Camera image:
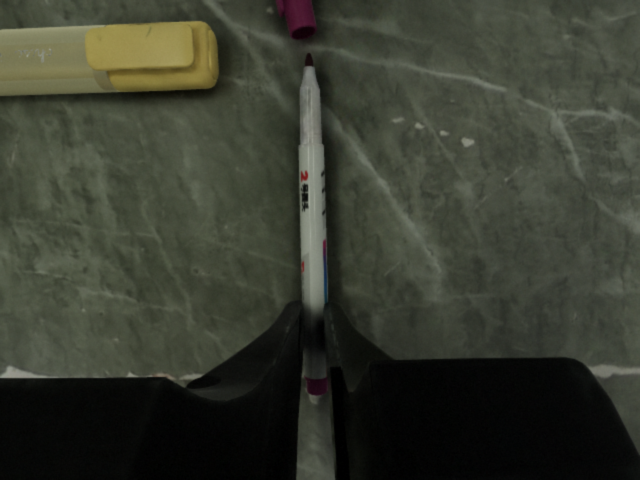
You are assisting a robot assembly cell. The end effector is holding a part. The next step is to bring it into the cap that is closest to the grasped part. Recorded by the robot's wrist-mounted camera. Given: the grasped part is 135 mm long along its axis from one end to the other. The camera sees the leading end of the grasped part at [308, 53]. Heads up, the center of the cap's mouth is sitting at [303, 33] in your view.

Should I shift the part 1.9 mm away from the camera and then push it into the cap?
Not yet. Tilt the part's tail end 11° right and 3° away from the camera, pivoting on its leading end. Then make that move, and push it straight in.
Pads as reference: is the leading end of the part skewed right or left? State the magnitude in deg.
0°
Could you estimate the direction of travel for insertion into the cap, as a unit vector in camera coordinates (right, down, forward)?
[-0.22, -0.97, -0.11]
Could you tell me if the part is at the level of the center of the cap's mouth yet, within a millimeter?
no
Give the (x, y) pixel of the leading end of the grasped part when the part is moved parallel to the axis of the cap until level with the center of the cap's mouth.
[303, 30]
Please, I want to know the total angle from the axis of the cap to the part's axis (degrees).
12°
